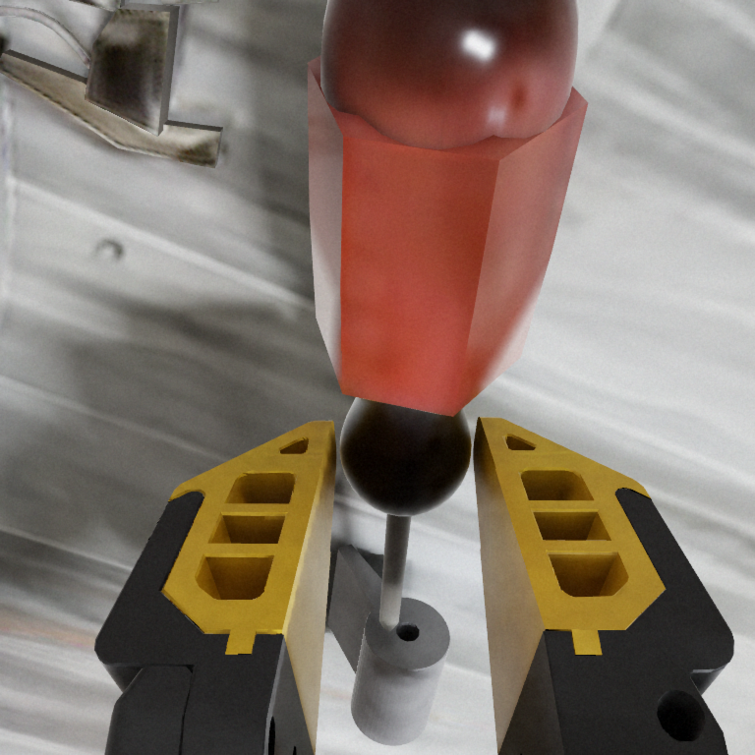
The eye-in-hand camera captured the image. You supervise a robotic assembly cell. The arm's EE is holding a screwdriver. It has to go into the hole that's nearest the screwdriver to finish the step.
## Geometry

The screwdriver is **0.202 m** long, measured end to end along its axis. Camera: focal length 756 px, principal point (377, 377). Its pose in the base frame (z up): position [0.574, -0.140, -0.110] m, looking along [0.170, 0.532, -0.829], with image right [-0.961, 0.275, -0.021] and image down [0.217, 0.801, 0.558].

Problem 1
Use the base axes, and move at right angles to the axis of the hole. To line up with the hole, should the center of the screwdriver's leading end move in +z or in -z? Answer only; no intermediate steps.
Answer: -z

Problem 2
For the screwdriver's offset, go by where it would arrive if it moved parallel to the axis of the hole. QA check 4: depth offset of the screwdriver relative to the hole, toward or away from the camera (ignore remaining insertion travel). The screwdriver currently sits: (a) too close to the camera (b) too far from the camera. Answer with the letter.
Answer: a

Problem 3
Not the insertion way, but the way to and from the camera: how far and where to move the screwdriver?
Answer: 2.4 mm farther from the camera

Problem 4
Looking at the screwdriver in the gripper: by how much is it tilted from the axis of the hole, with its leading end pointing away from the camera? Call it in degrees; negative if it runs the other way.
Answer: 16

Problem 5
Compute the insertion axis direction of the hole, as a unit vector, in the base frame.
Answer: [0.39, 0.92, 0.00]

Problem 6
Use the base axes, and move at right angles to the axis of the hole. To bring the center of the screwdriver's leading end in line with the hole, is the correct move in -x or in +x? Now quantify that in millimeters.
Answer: -x, 6.2 mm

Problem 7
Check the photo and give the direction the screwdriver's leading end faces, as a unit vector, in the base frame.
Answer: [0.31, 0.92, -0.26]

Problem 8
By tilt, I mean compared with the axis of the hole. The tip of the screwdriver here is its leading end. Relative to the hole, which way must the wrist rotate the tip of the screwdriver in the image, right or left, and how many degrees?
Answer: Left, 2 degrees

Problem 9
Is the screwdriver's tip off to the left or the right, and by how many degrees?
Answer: The right, 2°
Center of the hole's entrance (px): (407, 631)
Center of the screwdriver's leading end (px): (388, 626)
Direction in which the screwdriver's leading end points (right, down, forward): [-0.04, 0.66, 0.75]
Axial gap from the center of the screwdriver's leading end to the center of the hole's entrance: 2.9 mm
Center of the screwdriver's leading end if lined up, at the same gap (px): (409, 625)
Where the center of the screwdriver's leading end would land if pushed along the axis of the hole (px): (387, 632)
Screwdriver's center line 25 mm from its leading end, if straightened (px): (399, 573)
